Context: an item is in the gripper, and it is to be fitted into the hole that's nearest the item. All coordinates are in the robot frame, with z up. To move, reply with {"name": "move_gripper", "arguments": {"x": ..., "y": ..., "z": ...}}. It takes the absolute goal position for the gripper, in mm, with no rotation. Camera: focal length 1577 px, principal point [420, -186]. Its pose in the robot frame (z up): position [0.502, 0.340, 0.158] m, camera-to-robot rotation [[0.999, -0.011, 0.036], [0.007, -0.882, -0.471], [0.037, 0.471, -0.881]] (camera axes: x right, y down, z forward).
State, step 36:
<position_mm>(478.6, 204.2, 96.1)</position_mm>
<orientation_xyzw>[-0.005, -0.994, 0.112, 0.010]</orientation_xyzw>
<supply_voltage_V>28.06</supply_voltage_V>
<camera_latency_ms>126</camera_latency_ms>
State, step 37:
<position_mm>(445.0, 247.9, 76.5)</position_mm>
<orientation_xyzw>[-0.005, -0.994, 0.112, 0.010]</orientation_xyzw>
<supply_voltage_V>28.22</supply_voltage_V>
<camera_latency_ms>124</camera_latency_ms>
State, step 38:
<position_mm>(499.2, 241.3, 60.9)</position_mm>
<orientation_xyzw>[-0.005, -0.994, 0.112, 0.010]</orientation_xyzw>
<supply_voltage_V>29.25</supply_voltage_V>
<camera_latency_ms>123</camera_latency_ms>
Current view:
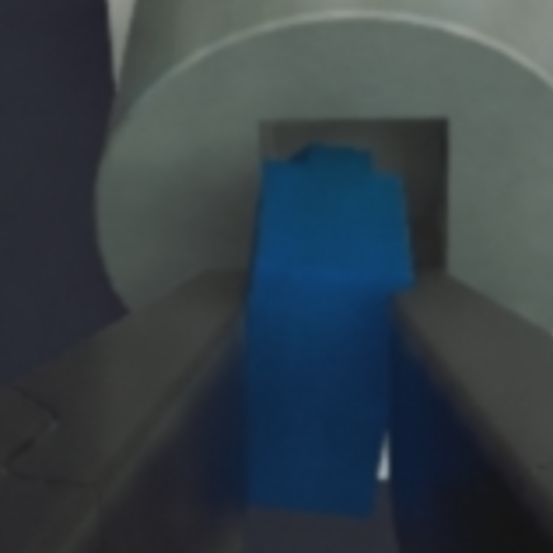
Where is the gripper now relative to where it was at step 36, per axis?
(20.6, 37.1, -35.2)
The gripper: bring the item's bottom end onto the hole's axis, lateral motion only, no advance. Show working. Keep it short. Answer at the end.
Now at (499.2, 241.3, 60.9)
Move by (3.7, -2.6, 0.0)
x: 499.2 + 3.7 = 502.9
y: 241.3 - 2.6 = 238.7
z: 60.9 + 0.0 = 60.9
=> {"name": "move_gripper", "arguments": {"x": 502.9, "y": 238.7, "z": 60.9}}
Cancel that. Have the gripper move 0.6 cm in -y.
{"name": "move_gripper", "arguments": {"x": 499.2, "y": 235.3, "z": 60.9}}
